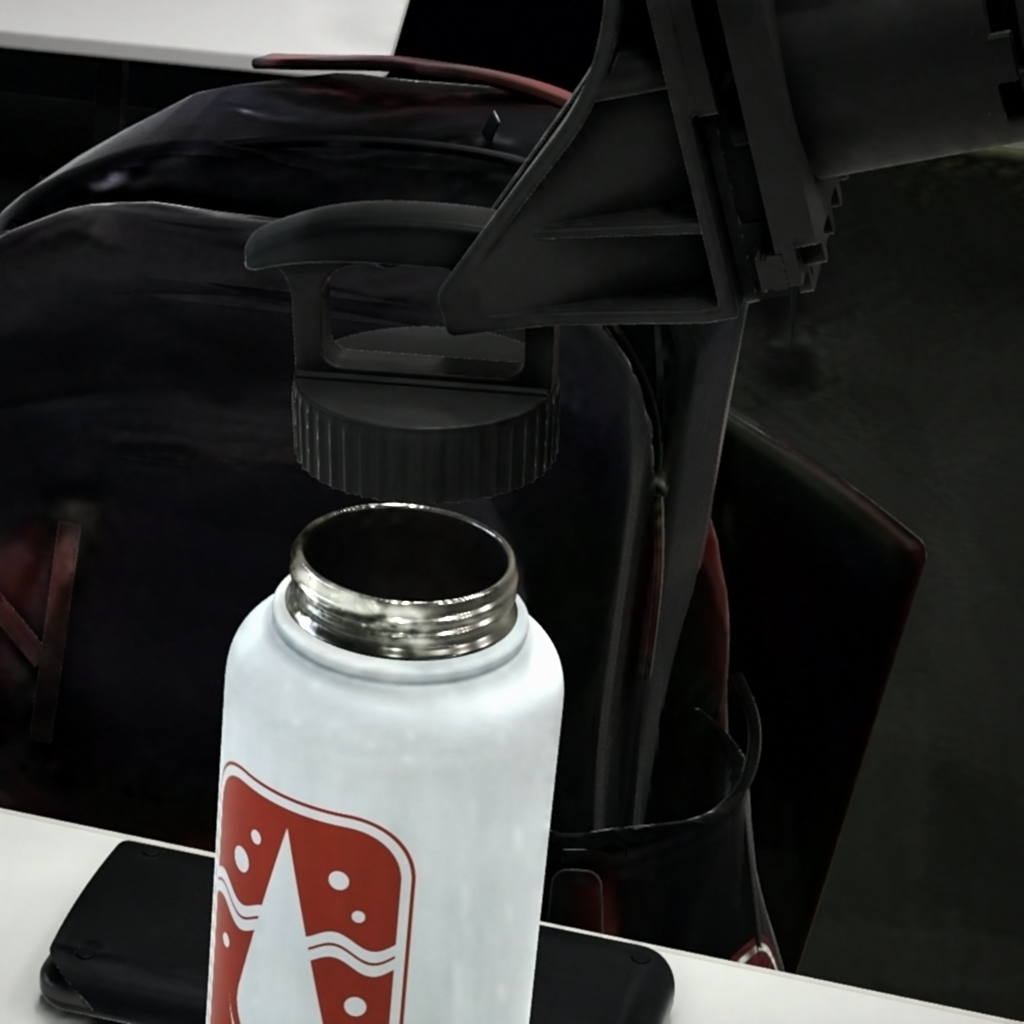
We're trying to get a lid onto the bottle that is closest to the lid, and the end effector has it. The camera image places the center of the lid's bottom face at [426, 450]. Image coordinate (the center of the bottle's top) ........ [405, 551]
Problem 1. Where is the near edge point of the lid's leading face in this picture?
[421, 505]
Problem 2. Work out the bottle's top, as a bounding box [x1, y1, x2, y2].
[294, 501, 515, 604]
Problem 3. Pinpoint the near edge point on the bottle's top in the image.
[401, 603]
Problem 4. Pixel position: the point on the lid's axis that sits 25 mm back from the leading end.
[426, 361]
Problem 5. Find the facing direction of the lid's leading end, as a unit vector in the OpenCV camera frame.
[-0.01, 0.91, 0.42]
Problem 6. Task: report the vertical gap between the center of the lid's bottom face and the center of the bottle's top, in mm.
28.6
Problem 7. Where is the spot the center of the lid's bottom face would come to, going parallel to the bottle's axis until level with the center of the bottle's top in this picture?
[418, 547]
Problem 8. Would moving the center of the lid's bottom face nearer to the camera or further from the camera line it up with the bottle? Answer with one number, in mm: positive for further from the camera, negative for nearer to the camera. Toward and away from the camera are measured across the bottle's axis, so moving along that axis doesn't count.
-2.7
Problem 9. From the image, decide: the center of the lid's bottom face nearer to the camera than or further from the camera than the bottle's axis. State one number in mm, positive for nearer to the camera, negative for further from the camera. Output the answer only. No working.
-2.7
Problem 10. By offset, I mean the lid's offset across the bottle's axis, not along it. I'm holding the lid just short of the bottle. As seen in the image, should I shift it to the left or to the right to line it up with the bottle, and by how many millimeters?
To the left, 3.1 mm
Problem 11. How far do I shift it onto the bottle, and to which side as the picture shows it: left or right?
3.1 mm to the left
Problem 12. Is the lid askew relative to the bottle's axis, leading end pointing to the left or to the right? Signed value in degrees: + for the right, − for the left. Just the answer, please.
4
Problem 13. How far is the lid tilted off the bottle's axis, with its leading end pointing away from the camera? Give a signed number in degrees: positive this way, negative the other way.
-2
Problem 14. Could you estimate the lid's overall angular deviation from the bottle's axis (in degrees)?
5
